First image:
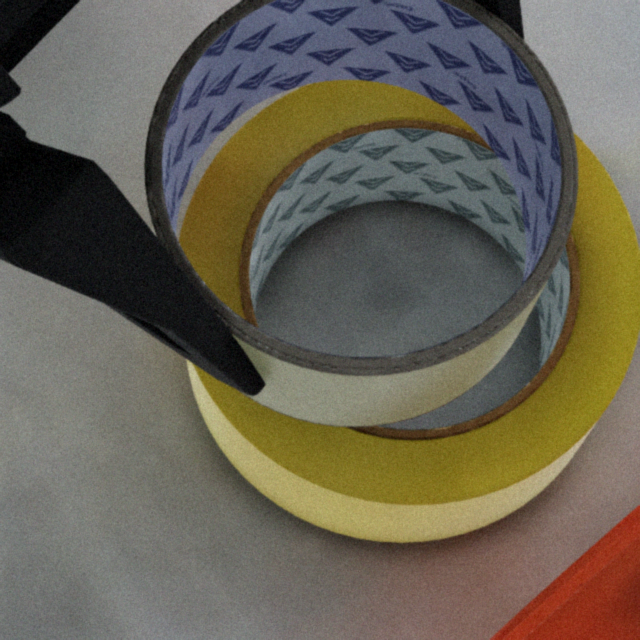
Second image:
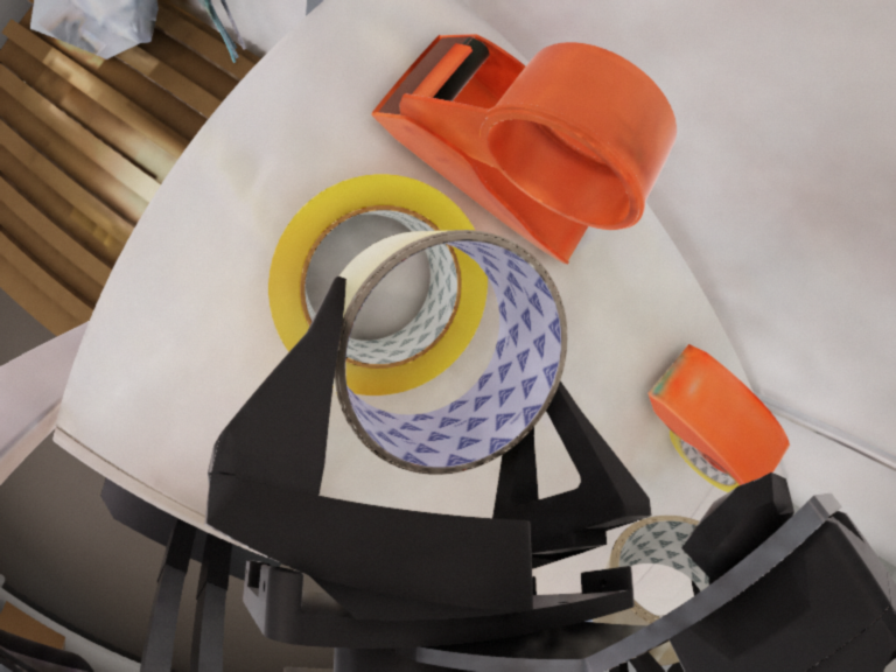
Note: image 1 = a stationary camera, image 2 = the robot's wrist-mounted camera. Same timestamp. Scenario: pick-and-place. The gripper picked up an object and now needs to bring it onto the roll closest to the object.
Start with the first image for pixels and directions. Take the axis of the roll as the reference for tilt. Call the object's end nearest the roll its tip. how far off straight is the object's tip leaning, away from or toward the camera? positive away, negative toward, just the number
+2°
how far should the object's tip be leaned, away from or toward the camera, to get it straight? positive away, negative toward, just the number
-2°
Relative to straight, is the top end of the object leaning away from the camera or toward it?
It leans 2 degrees toward the camera.
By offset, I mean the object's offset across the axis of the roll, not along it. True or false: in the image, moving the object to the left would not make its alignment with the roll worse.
False
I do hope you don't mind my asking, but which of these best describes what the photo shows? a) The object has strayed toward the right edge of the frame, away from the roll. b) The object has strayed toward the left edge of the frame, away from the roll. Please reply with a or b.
b
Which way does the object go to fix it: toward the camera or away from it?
Away from the camera, 7.1 mm.
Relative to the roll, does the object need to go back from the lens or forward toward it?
Back from the lens, 7.1 mm.
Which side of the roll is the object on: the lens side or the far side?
the lens side
